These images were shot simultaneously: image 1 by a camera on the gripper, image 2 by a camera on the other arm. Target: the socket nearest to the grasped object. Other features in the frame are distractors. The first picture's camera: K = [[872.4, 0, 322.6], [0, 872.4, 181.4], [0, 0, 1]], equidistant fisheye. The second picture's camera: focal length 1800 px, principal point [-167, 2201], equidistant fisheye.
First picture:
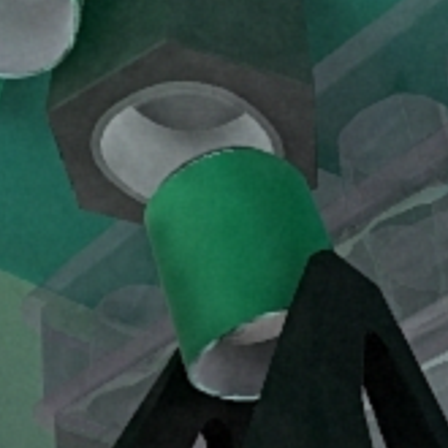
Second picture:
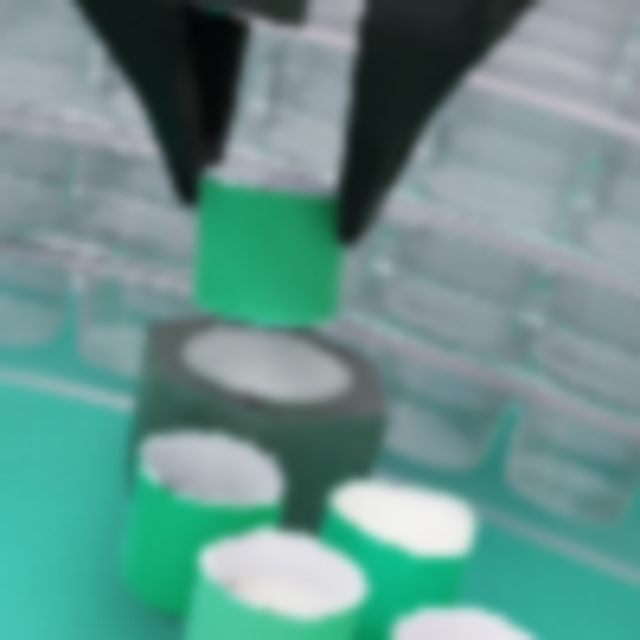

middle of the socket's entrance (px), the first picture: [187, 153]
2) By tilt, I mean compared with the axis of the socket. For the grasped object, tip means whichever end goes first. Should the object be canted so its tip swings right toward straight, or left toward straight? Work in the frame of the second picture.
Left
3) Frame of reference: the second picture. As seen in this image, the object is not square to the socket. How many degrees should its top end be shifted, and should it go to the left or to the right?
5.4 degrees, to the right
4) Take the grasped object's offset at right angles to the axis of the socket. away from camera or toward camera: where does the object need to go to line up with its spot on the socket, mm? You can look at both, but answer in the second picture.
toward camera, 6 mm
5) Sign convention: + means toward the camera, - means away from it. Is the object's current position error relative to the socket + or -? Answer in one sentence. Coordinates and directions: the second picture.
The error is -.
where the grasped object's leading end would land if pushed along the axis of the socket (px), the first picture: [220, 156]
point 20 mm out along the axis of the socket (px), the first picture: [188, 239]
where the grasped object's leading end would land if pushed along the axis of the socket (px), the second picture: [258, 351]
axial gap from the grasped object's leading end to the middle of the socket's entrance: 8 mm
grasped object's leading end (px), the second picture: [263, 323]
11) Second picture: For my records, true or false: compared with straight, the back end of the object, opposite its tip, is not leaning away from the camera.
False
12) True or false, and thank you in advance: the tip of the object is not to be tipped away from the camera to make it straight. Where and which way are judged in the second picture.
False
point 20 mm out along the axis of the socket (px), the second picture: [283, 291]
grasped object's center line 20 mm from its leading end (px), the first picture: [252, 278]
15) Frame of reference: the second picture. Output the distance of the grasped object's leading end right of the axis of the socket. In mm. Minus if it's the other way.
-3
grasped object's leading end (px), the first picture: [221, 187]
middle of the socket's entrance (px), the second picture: [267, 363]
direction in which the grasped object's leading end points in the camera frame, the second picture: [0.04, 0.29, 0.96]
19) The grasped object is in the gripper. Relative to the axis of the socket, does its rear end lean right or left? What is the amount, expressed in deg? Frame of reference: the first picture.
13.5° right
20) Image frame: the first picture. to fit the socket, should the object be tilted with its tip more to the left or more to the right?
right
